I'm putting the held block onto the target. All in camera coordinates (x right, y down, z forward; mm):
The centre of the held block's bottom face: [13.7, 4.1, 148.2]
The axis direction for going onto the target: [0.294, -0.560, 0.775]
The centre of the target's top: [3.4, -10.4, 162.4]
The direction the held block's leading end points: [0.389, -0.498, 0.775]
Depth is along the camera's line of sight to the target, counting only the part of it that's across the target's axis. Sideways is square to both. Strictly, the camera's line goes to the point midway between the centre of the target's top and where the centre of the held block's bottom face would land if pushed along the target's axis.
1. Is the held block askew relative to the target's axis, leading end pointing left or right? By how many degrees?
Right, 6°
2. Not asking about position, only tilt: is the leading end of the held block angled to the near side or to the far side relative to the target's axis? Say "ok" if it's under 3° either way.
ok
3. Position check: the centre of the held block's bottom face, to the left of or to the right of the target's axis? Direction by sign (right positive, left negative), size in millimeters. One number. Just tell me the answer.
16
